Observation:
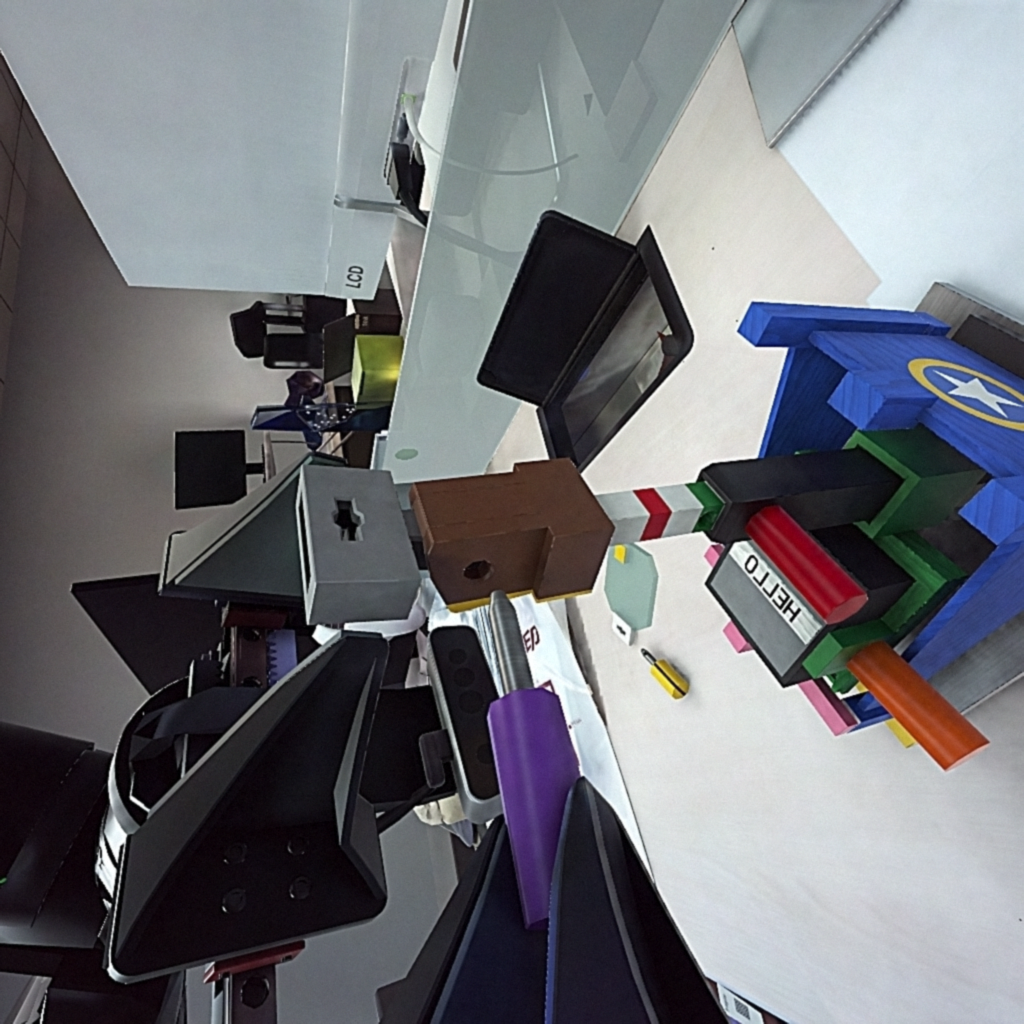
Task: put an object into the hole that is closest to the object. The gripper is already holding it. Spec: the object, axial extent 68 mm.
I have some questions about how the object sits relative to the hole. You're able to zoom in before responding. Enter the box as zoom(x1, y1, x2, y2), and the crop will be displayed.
zoom(430, 540, 620, 730)
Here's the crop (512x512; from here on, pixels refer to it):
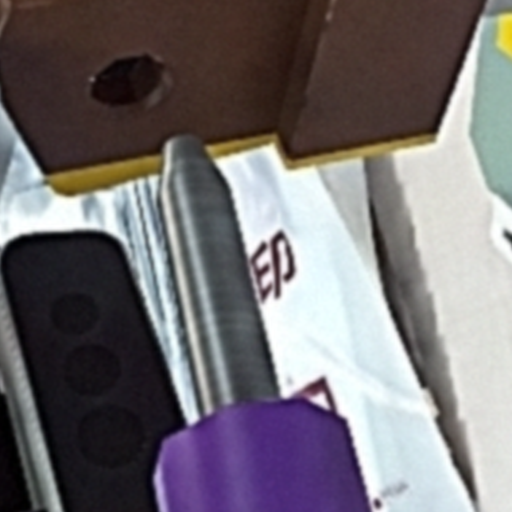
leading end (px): (181, 144)
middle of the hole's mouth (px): (129, 86)
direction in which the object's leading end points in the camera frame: [-0.20, -0.70, 0.69]
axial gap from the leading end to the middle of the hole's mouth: 0.0111 m
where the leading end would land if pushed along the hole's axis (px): (147, 58)
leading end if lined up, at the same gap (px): (163, 172)
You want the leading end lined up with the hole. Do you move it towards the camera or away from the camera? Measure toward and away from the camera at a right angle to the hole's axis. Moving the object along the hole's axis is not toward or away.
away
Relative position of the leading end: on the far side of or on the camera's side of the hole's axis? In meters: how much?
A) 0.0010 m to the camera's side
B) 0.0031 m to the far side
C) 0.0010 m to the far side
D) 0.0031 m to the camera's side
D
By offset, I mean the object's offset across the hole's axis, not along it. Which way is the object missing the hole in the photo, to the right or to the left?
It's missing it to the right.
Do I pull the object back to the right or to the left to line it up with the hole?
left
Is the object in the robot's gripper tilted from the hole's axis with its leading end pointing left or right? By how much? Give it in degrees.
8° right
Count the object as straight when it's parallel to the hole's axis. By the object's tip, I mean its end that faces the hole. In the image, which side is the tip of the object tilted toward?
Right
